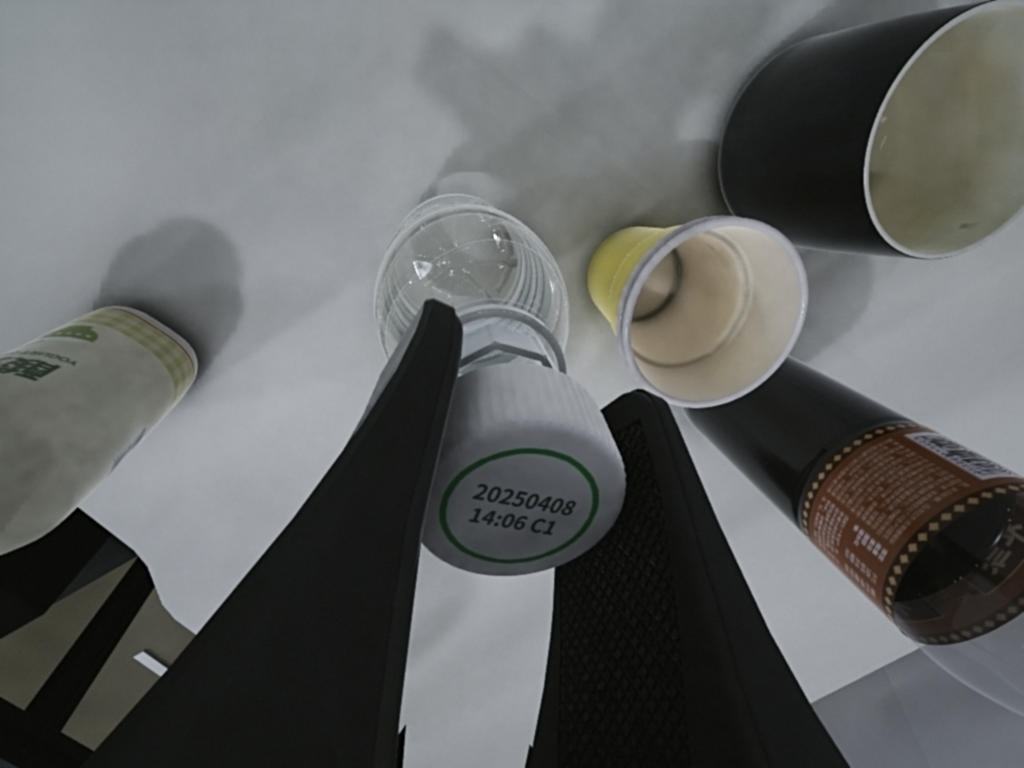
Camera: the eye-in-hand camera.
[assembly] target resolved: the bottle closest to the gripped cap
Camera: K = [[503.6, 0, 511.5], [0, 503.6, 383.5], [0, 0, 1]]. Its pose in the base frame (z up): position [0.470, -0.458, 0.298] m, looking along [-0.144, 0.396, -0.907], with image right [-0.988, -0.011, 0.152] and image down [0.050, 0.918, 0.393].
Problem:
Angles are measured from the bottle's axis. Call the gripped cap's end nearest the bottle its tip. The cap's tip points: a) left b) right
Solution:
b
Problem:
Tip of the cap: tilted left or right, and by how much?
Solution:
Right by 4°
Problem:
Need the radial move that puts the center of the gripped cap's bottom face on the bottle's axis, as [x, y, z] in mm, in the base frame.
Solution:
[-0.7, 0.1, 0.0]
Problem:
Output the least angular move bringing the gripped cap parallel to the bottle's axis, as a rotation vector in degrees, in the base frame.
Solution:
[9, -2, 0]
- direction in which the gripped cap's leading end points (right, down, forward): [-0.12, -0.54, 0.84]
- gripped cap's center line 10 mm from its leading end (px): (516, 488)
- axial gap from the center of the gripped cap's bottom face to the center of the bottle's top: 13.3 mm
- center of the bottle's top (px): (501, 408)
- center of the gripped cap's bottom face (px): (508, 444)
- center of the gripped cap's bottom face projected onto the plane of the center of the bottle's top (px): (497, 408)
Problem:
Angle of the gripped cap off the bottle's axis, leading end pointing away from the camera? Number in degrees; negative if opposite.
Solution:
-8
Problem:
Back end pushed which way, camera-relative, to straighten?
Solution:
Toward the camera.
